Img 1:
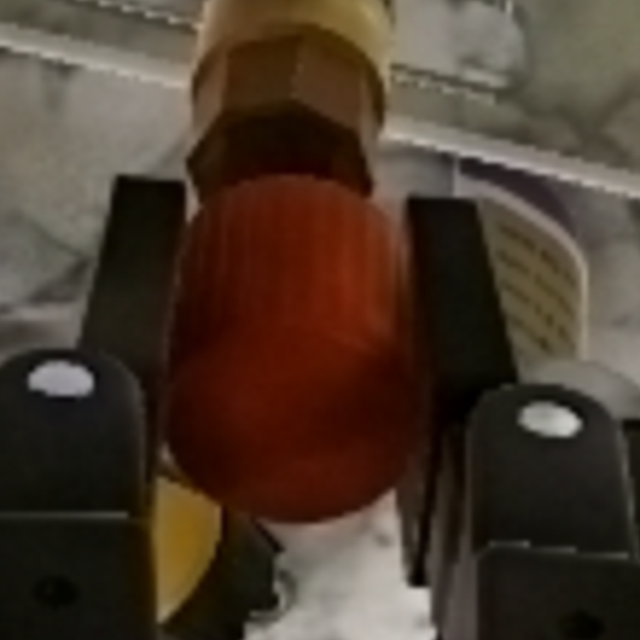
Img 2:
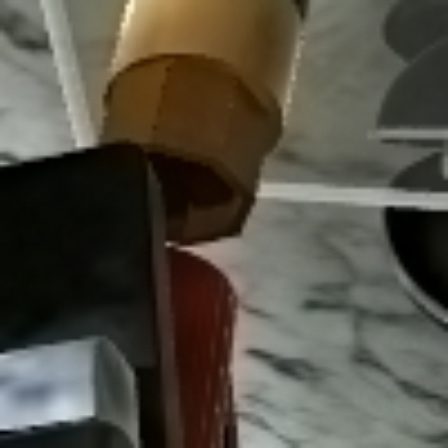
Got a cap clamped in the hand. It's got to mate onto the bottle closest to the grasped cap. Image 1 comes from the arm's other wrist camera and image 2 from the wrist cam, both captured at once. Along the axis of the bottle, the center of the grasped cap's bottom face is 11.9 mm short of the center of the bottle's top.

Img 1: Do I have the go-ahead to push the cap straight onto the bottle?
No. Swing the cap's tail end 8° further from the camera, pivoting on its leading end. Move the cap 2 mm to the left and 3 mm nearer to the camera. Then guide it straight on.
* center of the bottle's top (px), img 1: (280, 176)
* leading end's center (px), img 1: (294, 279)
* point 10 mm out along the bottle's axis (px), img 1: (273, 241)
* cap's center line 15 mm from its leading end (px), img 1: (291, 373)
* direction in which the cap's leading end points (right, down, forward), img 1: [-0.03, -0.52, 0.85]
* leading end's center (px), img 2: (128, 301)
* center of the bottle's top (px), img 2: (169, 197)
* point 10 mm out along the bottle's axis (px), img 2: (152, 274)
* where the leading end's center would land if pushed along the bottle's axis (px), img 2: (149, 211)
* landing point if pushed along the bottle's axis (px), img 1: (301, 201)

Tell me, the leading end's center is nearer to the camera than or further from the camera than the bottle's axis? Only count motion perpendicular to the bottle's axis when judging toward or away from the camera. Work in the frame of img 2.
further

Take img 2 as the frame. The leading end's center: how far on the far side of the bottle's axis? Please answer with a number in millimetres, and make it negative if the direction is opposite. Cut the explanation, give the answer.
3
